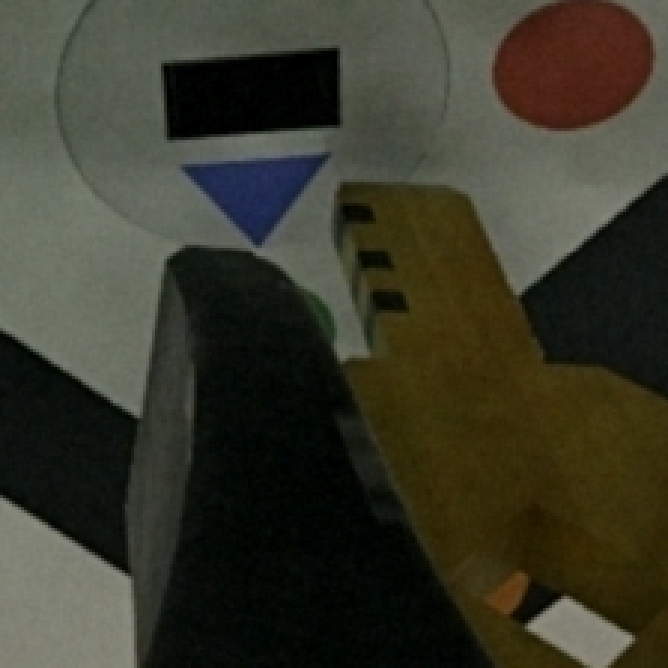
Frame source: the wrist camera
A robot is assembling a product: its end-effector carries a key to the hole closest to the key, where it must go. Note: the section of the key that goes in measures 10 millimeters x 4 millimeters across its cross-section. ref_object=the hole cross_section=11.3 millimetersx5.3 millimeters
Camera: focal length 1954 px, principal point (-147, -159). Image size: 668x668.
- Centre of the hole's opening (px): (251, 94)
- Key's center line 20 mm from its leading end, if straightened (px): (454, 375)
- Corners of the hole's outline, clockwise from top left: (170, 68), (330, 54), (332, 120), (174, 134)

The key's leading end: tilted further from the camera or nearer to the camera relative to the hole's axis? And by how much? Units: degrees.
Further, 5°

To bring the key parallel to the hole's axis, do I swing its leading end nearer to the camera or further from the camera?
Nearer
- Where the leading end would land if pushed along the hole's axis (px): (381, 163)
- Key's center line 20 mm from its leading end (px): (453, 353)
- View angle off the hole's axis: 35°

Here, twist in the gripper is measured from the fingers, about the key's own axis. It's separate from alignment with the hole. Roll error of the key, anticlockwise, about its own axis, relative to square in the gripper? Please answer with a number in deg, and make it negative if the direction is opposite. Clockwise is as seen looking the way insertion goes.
3
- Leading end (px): (391, 193)

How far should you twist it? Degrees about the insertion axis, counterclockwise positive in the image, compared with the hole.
+8

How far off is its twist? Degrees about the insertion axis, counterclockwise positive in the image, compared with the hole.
-8

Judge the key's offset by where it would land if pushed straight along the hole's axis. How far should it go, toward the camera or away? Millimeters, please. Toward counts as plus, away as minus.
+9.3 mm

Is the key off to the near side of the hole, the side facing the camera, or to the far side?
far
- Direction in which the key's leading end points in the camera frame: [0.05, -0.36, 0.93]
